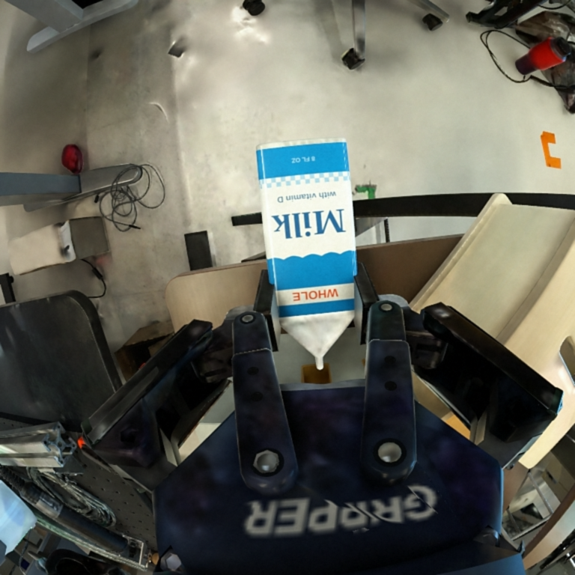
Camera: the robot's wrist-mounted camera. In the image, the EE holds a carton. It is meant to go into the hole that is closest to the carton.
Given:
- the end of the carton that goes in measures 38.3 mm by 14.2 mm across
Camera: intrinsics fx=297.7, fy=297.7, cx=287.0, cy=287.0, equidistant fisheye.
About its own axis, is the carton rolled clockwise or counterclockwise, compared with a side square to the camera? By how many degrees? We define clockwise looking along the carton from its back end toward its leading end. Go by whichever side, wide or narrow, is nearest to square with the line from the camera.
2° counterclockwise
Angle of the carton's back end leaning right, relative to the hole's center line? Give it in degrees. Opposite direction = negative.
1
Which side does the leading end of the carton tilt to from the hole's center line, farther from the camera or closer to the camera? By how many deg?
1° closer
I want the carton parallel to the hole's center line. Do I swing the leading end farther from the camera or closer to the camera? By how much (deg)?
1° farther
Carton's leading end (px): (317, 353)
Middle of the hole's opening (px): (316, 383)
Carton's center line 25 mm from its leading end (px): (314, 310)
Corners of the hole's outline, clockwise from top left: (302, 366), (327, 364), (333, 404), (302, 406)
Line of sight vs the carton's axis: 62°
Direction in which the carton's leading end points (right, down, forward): [0.10, 0.96, 0.26]
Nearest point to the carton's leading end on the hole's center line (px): (314, 355)
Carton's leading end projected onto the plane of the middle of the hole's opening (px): (319, 381)
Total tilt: 1°
